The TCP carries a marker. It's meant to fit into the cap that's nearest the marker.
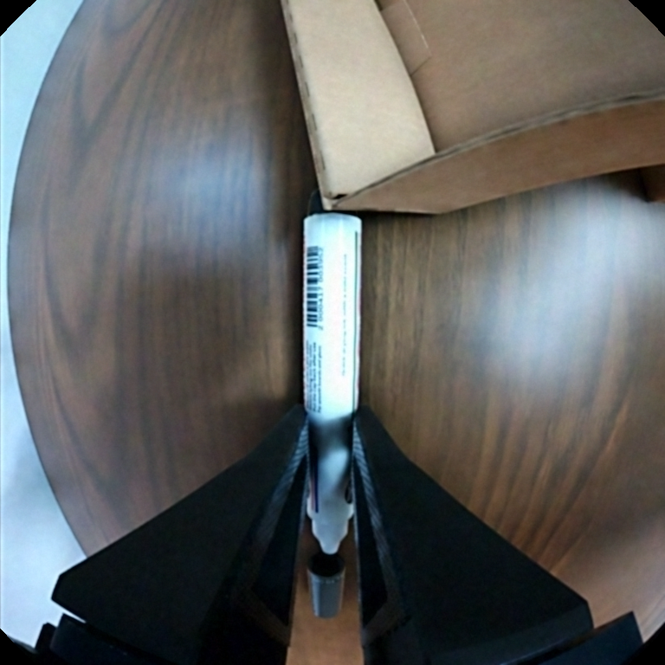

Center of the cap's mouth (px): (326, 563)
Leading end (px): (329, 558)
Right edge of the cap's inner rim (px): (342, 563)
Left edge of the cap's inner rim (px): (309, 563)
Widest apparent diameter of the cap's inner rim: 33 px
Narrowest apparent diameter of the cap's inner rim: 23 px
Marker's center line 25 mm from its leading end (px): (330, 515)
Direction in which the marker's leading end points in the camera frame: [-0.01, 0.99, 0.13]
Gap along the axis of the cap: 4.0 mm
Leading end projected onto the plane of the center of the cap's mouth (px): (329, 564)
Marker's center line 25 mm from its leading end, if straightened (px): (330, 516)

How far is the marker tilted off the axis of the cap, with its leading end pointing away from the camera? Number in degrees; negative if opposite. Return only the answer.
-1

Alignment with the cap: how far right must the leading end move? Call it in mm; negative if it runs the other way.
-1.5

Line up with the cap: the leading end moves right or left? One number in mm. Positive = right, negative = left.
-1.5

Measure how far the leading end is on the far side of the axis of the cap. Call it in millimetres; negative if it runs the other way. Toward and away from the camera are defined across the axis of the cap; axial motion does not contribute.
-0.5
